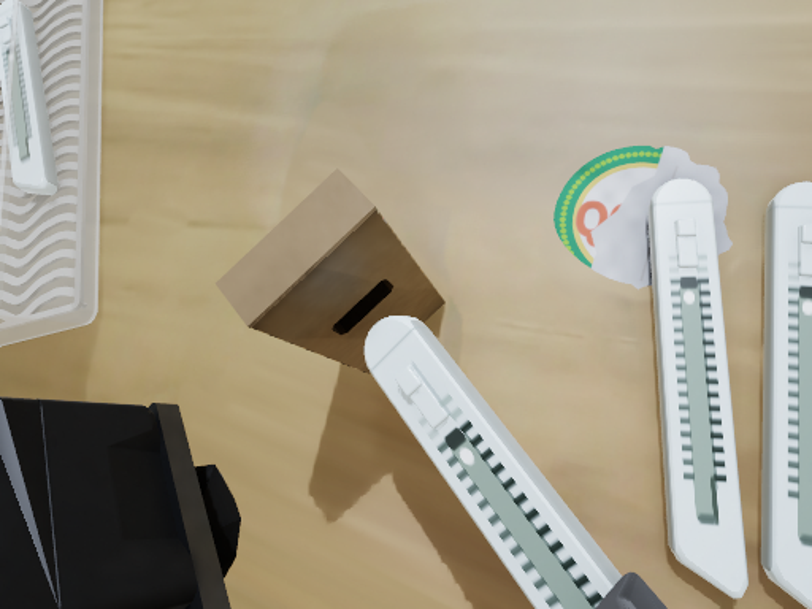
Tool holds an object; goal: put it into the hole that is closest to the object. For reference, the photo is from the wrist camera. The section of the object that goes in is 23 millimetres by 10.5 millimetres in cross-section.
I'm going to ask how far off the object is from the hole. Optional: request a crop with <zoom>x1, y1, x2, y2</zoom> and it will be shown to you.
<zoom>270, 260, 580, 570</zoom>
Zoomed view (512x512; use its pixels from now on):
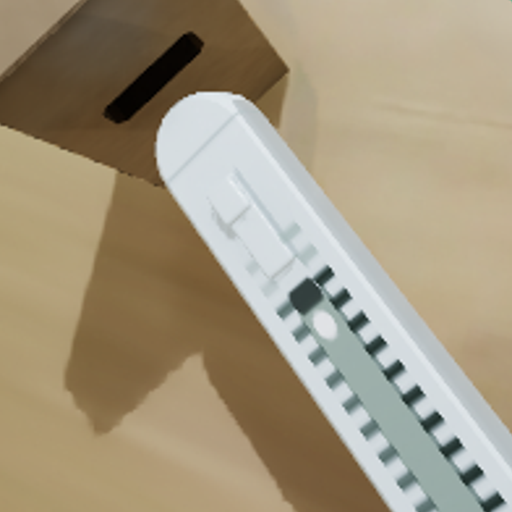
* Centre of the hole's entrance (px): x=154, y=79
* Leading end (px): x=182, y=106
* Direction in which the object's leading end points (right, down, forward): [-0.57, -0.73, 0.37]
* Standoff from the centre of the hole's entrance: 11 mm
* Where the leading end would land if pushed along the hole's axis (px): x=150, y=69
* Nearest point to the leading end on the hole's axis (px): x=186, y=115
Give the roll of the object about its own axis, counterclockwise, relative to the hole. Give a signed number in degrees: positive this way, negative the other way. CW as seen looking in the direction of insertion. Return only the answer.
18
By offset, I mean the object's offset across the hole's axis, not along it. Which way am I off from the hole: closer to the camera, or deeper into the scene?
Closer to the camera.
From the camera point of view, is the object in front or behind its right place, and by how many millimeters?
In front, 5 mm
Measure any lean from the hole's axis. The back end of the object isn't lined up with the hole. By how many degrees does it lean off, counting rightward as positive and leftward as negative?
-5°
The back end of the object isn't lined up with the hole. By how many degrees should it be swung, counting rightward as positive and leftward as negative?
+5°
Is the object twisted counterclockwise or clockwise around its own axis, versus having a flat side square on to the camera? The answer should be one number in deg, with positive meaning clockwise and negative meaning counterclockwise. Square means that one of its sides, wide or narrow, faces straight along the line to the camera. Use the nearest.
-24
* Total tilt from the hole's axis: 5 deg
